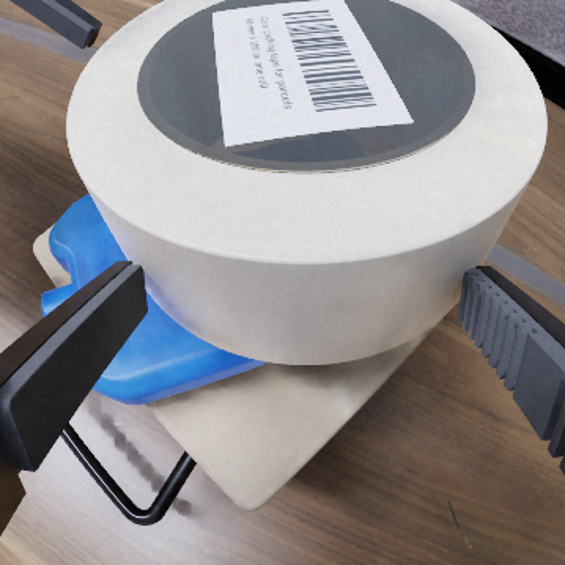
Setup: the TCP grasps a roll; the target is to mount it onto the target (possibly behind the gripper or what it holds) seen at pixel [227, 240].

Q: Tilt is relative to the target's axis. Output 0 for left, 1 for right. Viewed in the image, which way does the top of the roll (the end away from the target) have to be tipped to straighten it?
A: 1

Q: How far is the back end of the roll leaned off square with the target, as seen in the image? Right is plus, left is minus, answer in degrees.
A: -7°

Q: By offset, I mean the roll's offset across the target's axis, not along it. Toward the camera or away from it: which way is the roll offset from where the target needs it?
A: Away

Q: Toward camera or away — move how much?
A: 7.1 mm toward the camera.

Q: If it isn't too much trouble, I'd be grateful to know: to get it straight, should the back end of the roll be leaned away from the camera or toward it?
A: Toward

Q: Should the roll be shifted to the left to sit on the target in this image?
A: Yes

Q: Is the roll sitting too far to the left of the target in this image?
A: No

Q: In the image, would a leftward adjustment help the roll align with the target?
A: Yes
